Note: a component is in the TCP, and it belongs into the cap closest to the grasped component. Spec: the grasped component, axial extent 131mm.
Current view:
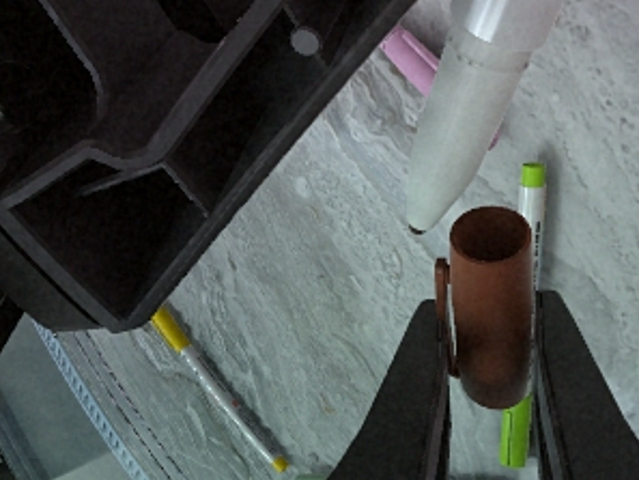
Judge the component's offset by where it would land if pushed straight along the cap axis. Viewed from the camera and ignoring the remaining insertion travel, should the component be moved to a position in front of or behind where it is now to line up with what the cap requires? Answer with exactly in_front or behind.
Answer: behind

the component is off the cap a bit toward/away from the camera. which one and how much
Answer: toward, 1.5 mm
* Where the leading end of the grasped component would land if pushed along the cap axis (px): [418, 247]

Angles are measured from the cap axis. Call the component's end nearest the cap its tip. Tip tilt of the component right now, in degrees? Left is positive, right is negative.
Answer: +20°

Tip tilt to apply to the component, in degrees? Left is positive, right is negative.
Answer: -20°
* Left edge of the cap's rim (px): [454, 236]
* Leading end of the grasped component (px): [415, 232]

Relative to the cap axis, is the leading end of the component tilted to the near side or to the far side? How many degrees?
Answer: 2° to the far side
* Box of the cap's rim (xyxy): [454, 208, 526, 260]
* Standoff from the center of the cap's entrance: 2.9 mm
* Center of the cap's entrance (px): [490, 233]
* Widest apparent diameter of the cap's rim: 72 px
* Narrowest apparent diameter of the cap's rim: 52 px
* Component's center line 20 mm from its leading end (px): [463, 112]
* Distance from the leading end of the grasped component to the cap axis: 9.6 mm
